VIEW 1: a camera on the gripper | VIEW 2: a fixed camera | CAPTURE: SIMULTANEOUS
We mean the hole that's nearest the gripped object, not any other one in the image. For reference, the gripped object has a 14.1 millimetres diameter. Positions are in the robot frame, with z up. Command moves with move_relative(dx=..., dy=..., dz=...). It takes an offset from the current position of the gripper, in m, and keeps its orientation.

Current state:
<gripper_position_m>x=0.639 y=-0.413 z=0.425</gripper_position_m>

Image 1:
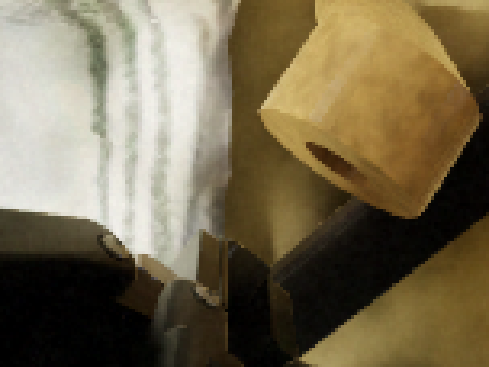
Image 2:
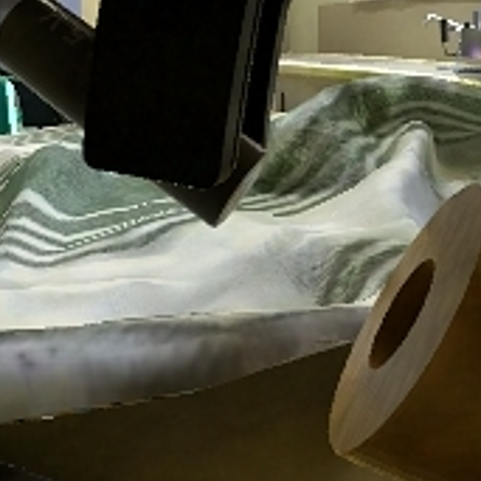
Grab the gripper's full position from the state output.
x=0.639 y=-0.413 z=0.425
